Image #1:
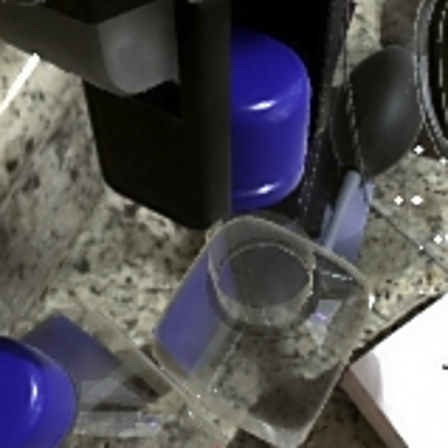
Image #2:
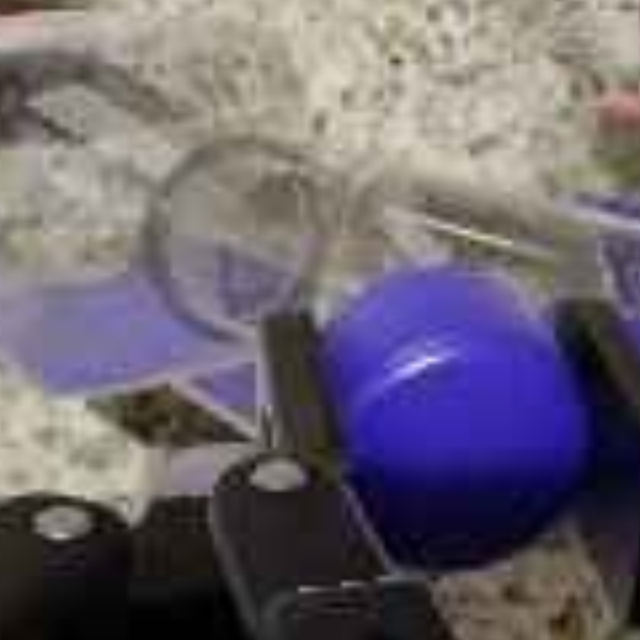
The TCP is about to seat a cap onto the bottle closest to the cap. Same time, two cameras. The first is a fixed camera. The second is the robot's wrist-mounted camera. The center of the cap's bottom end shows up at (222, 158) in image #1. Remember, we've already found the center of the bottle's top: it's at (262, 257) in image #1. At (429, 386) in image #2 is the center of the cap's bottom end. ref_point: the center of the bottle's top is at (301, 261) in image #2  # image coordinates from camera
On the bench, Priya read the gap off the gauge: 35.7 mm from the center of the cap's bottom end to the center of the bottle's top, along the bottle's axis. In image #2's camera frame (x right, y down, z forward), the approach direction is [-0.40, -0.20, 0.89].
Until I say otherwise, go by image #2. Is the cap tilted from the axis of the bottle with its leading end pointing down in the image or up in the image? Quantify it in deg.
18° up
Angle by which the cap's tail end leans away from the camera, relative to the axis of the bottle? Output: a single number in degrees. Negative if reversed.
-15
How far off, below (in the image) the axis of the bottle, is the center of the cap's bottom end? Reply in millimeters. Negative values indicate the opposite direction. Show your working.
Leading end at (429, 386), bottle at (301, 261)
Gap along the axis ≈ 35.7 mm
Pushed straight on, it lands at (292, 324)
Its miss has a component of 62.0 px down in the image
Scale that way ≈ 7.25 px/mm
Offset = 62.0 / 7.25 = 8.6 mm
Final answer: 8.6
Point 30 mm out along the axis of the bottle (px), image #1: (257, 202)
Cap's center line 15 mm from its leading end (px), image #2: (454, 446)
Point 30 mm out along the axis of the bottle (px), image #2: (415, 302)
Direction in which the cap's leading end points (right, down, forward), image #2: [-0.05, -0.40, 0.92]
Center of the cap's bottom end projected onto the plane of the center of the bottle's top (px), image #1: (235, 234)
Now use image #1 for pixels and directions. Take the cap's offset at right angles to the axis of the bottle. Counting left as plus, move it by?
-5.5 mm
